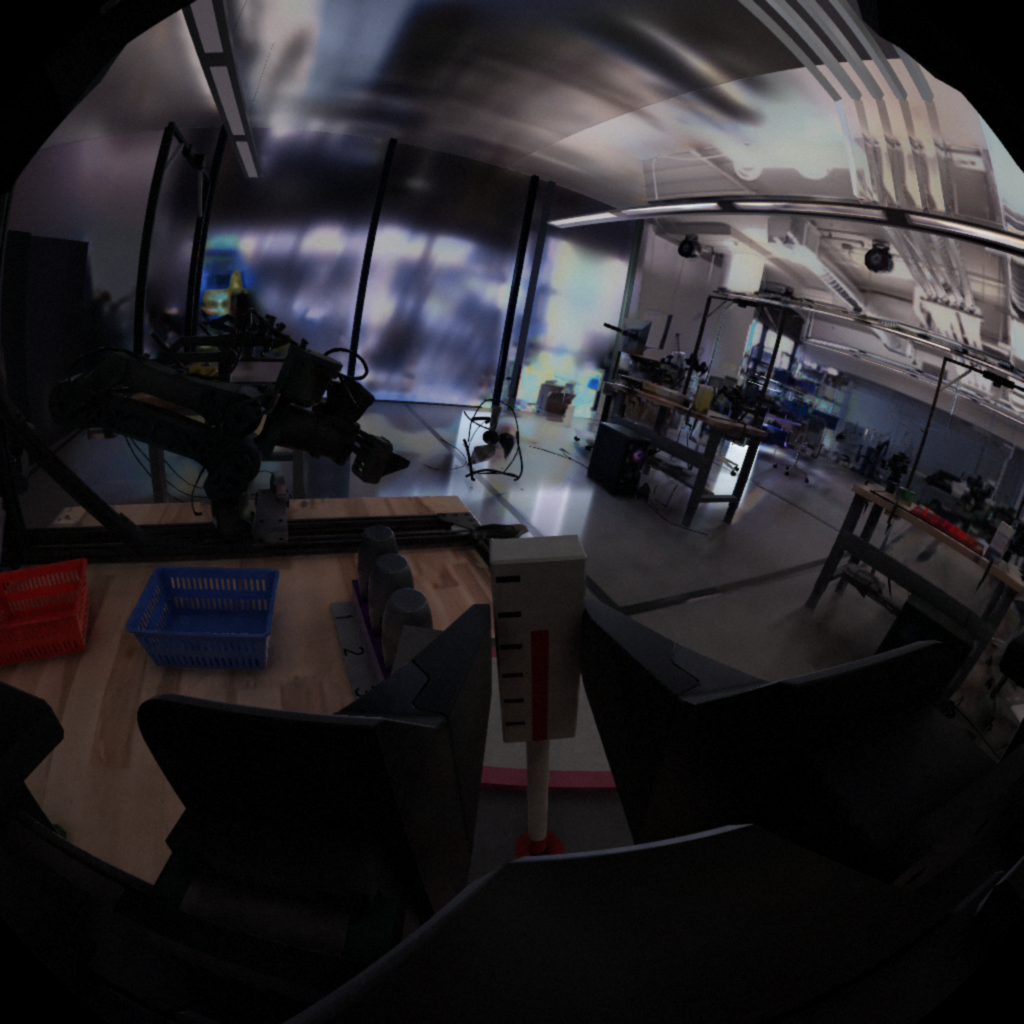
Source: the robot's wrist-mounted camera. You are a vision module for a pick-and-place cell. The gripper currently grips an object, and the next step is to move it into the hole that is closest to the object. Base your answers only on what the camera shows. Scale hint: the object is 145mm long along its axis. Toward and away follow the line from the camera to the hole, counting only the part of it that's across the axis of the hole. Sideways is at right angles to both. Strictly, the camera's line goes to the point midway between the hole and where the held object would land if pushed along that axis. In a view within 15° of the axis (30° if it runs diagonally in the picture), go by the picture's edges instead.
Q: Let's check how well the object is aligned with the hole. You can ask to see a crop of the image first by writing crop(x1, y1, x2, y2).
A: crop(480, 800, 580, 900)
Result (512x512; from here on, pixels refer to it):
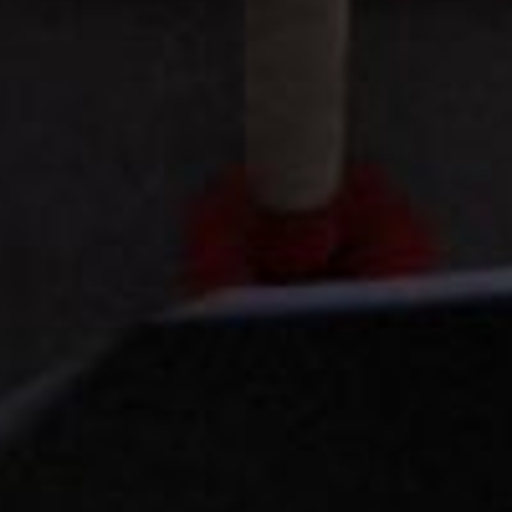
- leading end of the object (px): [293, 257]
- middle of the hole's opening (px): [306, 253]
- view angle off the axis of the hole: 27 degrees
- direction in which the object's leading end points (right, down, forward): [0.04, 0.92, 0.38]
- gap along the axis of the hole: 6.8 mm
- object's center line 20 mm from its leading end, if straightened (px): [352, 163]
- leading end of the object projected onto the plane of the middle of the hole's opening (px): [275, 285]
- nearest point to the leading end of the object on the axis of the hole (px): [324, 224]

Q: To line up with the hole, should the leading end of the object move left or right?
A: right

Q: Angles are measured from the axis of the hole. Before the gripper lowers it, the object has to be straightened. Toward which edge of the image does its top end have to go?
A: Right

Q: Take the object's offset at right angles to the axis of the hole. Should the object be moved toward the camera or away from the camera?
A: away from the camera
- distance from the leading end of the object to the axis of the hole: 4.4 mm
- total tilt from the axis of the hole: 13 degrees
